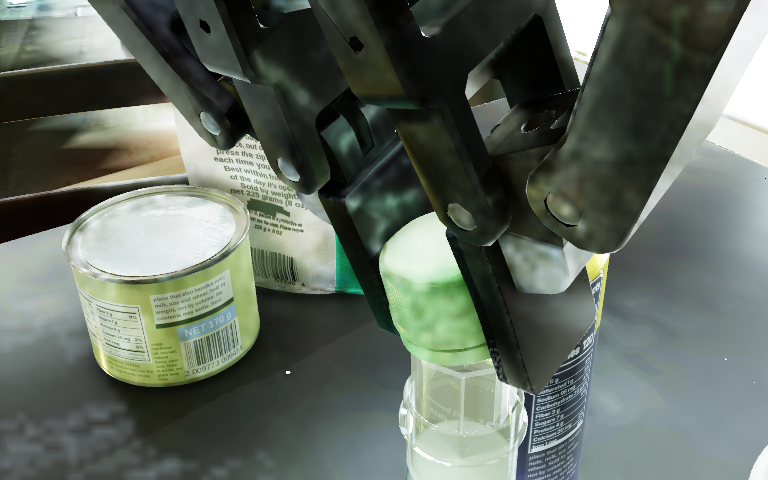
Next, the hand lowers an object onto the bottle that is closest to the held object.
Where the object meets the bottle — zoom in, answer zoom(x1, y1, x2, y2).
zoom(330, 220, 550, 440)
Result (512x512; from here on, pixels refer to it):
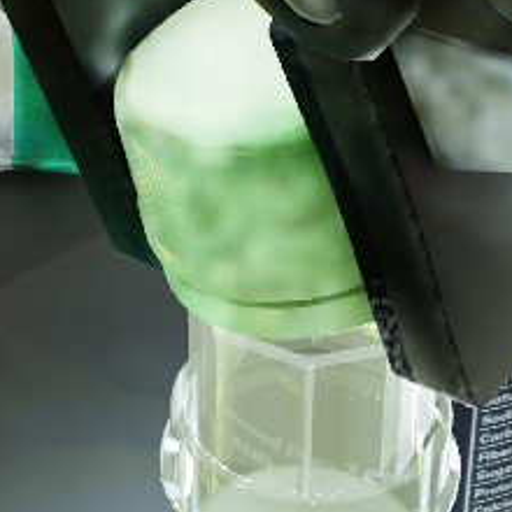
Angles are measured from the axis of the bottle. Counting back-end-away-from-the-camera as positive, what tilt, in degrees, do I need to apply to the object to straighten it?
2 degrees
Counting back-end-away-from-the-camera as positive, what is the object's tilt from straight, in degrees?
-2 degrees
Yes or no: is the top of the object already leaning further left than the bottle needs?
yes
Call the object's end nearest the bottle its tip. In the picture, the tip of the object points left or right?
right
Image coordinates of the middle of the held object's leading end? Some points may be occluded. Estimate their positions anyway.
(314, 233)
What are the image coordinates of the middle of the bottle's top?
(314, 285)
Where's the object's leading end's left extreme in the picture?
(163, 252)
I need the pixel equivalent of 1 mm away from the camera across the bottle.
7.7
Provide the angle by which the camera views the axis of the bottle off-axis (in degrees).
51
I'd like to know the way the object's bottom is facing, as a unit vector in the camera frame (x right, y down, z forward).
[0.24, 0.81, 0.53]
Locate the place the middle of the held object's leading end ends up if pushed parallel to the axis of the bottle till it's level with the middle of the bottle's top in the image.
(312, 284)
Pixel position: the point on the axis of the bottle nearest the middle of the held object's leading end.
(316, 234)
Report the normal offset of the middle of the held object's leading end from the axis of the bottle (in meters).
0.0002
